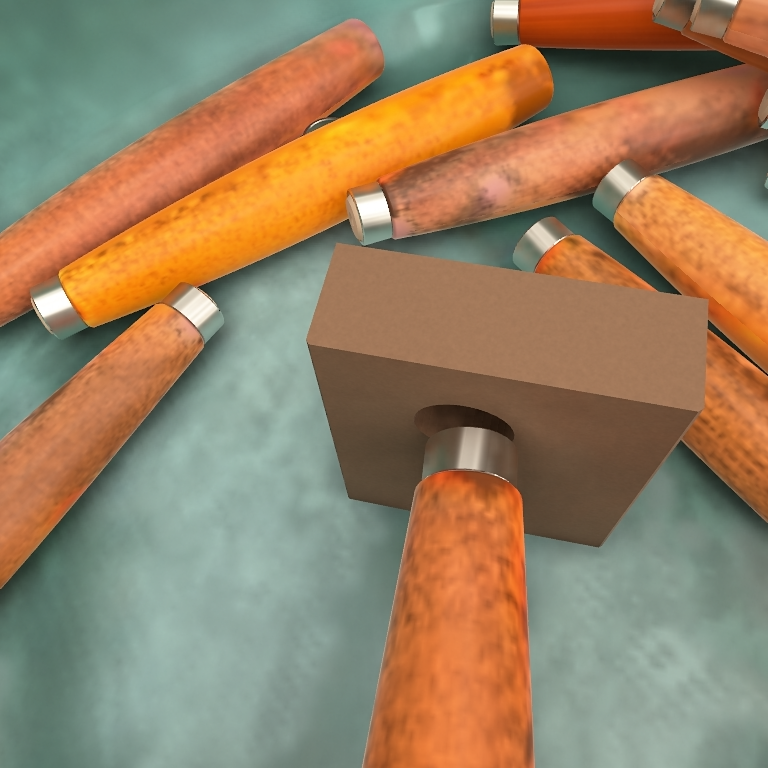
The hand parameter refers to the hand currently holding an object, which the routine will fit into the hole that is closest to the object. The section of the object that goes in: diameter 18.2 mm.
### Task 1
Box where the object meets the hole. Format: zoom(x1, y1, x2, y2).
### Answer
zoom(220, 318, 670, 768)
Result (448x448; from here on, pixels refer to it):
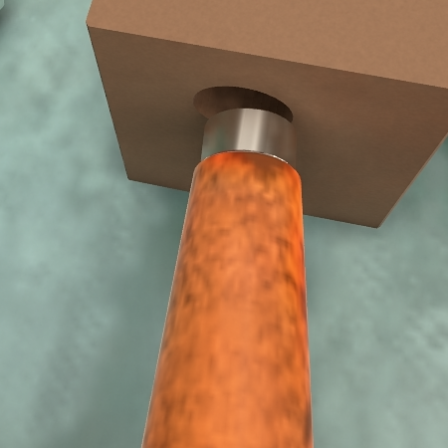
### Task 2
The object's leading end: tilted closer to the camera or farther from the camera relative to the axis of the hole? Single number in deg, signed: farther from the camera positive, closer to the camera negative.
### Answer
+7
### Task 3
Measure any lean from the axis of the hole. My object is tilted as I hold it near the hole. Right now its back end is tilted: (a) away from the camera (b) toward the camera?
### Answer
b
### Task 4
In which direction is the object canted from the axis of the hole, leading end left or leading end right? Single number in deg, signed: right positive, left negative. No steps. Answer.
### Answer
-5
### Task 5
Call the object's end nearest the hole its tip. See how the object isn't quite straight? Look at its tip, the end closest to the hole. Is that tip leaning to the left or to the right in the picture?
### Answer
Left
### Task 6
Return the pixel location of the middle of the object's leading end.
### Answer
(250, 125)
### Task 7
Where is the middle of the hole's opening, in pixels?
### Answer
(242, 110)
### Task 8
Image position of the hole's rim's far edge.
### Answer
(239, 129)
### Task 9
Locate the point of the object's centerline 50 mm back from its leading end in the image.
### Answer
(230, 403)
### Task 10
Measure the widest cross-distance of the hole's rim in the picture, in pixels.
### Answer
102 px
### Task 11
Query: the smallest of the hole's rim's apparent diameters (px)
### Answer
42 px
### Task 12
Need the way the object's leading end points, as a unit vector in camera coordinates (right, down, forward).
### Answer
[0.13, -0.82, 0.56]
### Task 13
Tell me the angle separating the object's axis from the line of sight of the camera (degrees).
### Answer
60°
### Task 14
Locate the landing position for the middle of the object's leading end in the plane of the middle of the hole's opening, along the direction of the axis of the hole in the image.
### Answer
(253, 112)
